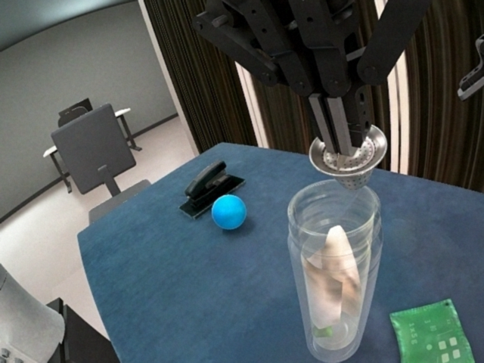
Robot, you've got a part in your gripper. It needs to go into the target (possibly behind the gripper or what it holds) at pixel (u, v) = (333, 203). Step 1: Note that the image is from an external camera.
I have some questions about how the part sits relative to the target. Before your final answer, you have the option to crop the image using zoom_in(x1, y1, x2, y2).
zoom_in(240, 110, 410, 280)
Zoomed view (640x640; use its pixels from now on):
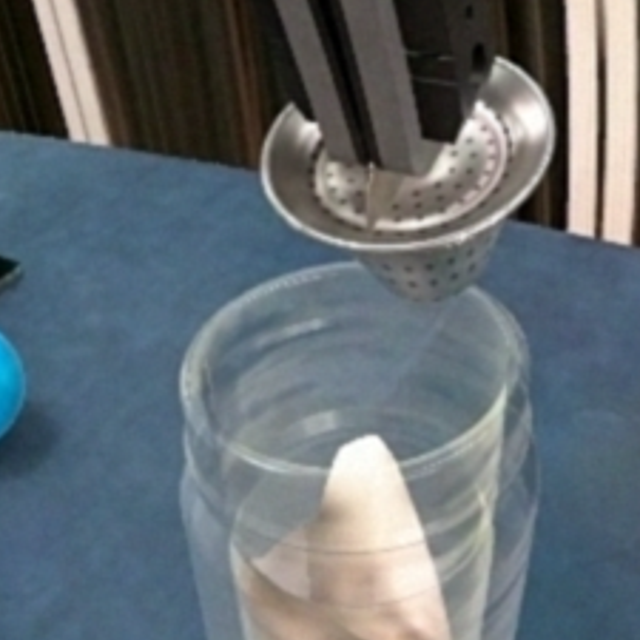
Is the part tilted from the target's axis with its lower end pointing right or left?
Right
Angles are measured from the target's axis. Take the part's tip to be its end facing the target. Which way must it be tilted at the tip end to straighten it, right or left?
left
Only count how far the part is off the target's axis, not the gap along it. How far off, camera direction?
22.0 mm too far from the camera.
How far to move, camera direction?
22.0 mm toward the camera.
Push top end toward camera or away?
away
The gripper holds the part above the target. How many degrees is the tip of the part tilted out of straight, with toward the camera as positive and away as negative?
-15°
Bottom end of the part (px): x=431, y=256
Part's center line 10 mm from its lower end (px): x=422, y=214
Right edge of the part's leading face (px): x=491, y=246
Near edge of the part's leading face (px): x=437, y=303
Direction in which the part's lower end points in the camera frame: [0.45, 0.65, 0.61]
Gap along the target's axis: 3.0 mm
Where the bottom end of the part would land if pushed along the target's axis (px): x=431, y=270
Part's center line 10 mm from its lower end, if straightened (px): x=429, y=204
